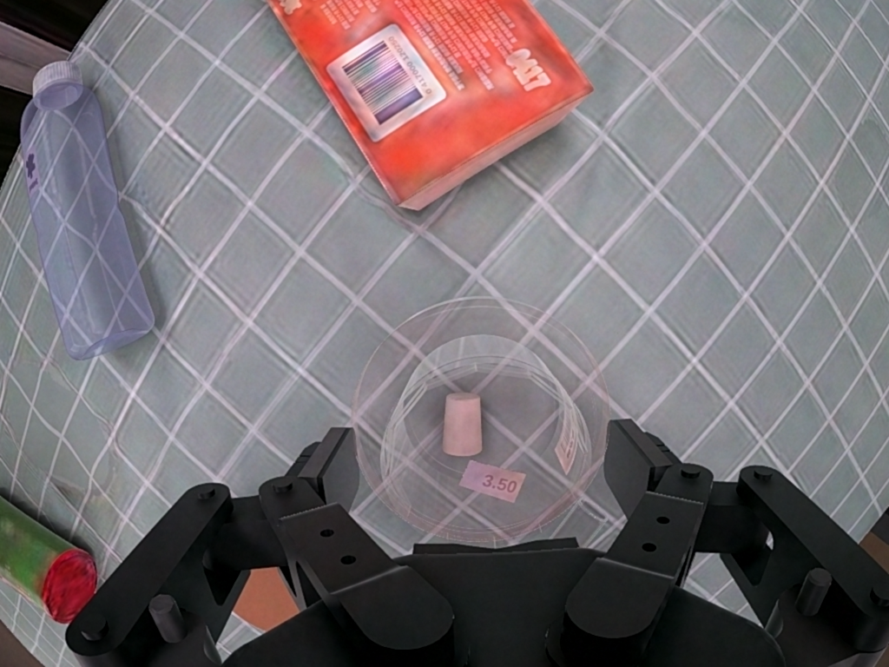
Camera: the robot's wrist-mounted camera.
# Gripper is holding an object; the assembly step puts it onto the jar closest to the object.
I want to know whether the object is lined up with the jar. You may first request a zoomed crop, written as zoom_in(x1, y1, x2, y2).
zoom_in(270, 90, 810, 630)
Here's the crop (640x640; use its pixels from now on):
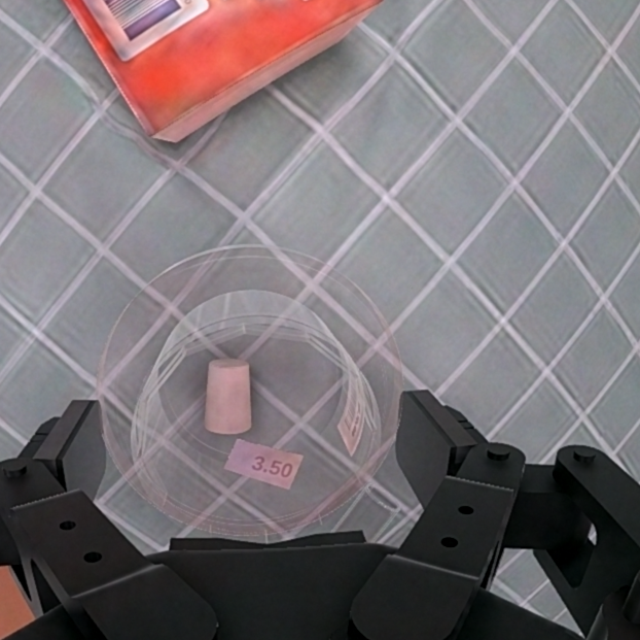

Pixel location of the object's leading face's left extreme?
(105, 407)

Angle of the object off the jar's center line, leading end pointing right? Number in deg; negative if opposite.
0

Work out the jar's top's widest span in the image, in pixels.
239

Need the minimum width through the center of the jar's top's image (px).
212

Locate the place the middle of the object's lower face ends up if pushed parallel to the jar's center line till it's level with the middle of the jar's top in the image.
(248, 381)

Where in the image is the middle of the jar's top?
(256, 447)

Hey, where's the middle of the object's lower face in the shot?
(250, 393)

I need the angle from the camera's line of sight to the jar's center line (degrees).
26

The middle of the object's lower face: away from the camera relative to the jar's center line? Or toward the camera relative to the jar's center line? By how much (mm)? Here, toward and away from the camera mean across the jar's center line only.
22 mm toward

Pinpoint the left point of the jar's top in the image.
(136, 457)

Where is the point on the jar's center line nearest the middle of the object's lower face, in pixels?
(258, 462)

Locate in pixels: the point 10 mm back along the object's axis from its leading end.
(251, 407)

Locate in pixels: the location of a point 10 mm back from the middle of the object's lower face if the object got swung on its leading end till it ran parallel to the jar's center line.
(251, 407)

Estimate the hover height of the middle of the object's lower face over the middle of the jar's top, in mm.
10

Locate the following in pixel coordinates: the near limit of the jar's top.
(244, 329)
